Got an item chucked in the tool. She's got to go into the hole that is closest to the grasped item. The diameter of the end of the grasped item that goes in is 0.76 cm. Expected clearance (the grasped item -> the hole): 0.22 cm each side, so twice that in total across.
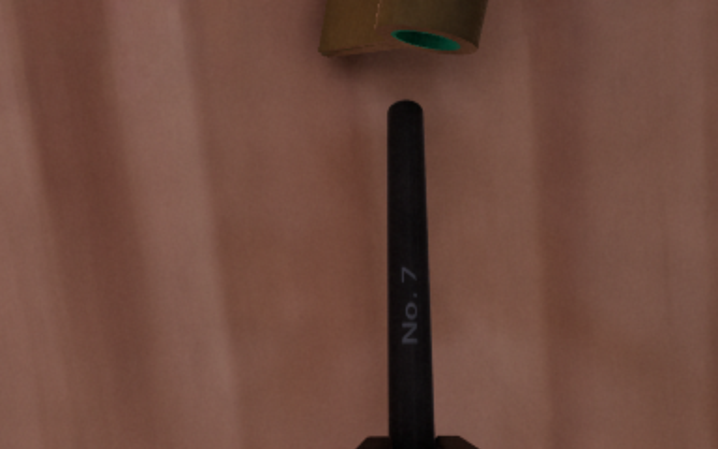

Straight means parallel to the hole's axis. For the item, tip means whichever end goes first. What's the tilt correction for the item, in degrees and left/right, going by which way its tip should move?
11° right
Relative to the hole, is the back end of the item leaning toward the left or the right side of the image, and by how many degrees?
Toward the right side, 11 degrees
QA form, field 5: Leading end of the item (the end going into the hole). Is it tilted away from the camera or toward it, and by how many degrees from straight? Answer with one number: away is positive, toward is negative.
26°
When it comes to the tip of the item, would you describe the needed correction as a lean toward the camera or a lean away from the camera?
Toward
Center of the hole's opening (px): (425, 40)
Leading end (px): (405, 104)
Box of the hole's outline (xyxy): [395, 31, 456, 49]
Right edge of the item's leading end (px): (422, 104)
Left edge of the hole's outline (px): (395, 34)
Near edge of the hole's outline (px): (427, 33)
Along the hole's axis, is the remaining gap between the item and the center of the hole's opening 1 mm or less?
No
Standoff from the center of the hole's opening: 12.3 mm
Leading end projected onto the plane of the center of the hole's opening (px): (417, 39)
